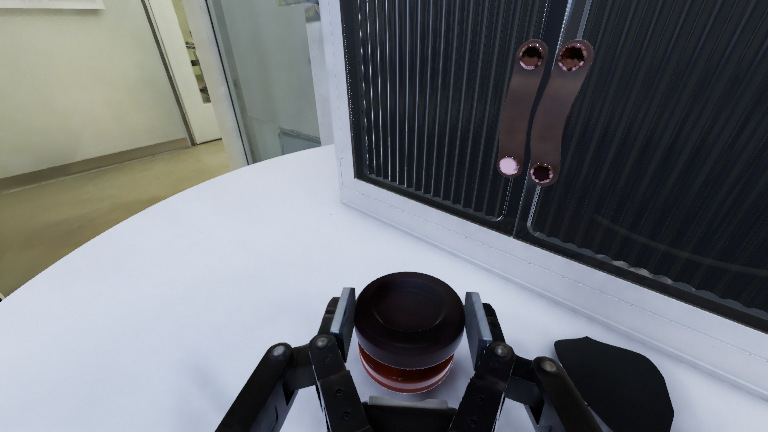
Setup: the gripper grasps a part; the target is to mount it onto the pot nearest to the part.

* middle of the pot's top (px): (406, 333)
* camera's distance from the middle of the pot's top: 22.3 cm
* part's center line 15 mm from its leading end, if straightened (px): (408, 306)
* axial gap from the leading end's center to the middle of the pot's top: 18.7 mm
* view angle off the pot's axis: 38°
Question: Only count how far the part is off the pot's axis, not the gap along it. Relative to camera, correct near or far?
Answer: Far
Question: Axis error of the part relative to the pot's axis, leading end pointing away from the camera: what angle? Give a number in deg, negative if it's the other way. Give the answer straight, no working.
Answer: -5
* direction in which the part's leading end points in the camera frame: [0.03, 0.89, 0.45]
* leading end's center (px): (408, 323)
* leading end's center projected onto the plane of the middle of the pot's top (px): (407, 342)
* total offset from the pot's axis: 7.0 mm
